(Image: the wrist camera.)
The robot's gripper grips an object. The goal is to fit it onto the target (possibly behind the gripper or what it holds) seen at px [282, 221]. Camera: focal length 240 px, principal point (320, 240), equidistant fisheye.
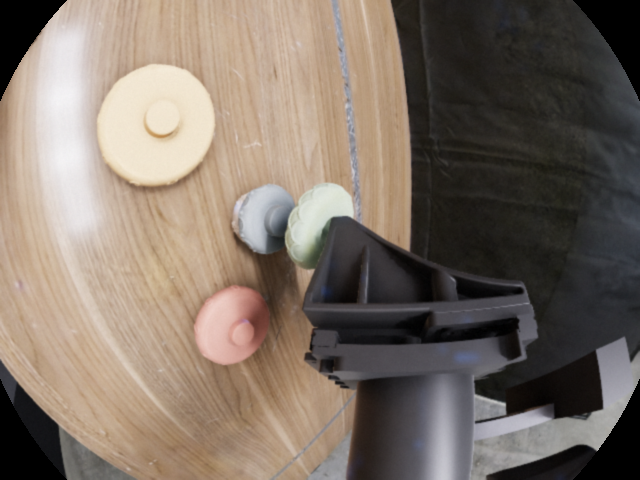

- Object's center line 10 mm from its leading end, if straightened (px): (324, 225)
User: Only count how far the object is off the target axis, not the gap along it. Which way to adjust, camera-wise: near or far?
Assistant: Near.
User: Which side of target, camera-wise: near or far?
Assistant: Far.
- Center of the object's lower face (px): (314, 223)
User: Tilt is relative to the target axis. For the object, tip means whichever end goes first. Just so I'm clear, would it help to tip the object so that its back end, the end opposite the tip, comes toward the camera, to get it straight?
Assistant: Yes
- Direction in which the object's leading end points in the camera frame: [-0.76, -0.37, 0.54]
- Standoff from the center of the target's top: 30 mm
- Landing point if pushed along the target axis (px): (287, 219)
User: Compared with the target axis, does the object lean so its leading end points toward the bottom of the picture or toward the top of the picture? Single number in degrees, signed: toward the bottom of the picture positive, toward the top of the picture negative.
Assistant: -11
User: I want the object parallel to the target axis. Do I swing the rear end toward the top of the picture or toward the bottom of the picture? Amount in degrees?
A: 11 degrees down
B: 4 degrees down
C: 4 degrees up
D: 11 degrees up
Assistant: D
